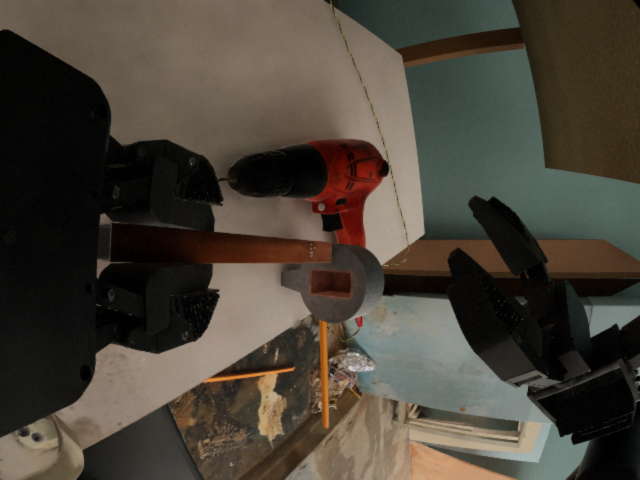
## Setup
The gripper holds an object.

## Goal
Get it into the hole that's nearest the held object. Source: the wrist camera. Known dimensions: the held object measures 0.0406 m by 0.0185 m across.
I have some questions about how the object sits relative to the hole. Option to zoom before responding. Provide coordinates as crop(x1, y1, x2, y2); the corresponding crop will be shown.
crop(150, 120, 400, 370)
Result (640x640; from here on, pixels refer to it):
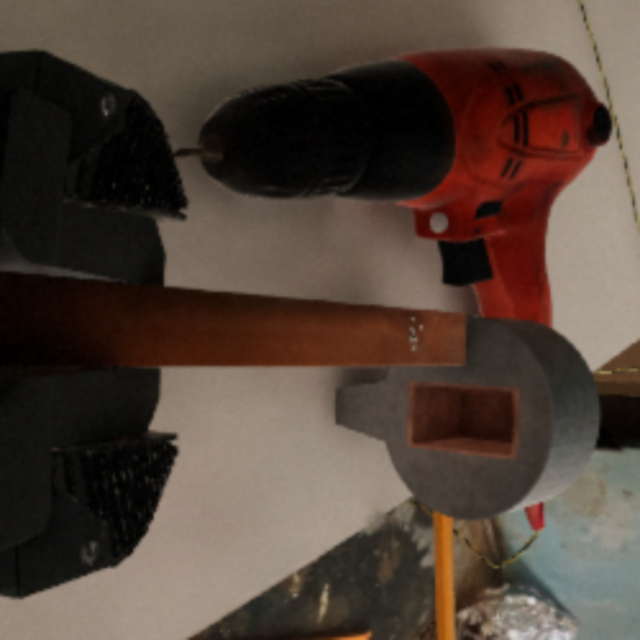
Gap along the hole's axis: 16.5 mm
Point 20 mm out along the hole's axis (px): (430, 422)
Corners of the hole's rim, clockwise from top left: (413, 384), (514, 391), (512, 455), (412, 443)
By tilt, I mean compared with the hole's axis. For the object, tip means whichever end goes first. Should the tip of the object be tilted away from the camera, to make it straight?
No
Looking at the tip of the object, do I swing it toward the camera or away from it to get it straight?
Toward
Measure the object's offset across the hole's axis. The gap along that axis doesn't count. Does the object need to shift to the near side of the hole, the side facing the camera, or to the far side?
near
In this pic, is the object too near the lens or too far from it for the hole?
Too far
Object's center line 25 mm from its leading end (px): (377, 336)
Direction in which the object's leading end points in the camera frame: [0.54, 0.05, 0.84]
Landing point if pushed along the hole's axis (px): (444, 338)
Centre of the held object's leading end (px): (418, 338)
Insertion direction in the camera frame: [0.58, 0.05, 0.81]
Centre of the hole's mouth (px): (461, 418)
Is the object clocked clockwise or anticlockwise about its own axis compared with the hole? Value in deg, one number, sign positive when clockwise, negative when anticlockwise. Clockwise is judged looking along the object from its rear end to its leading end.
0
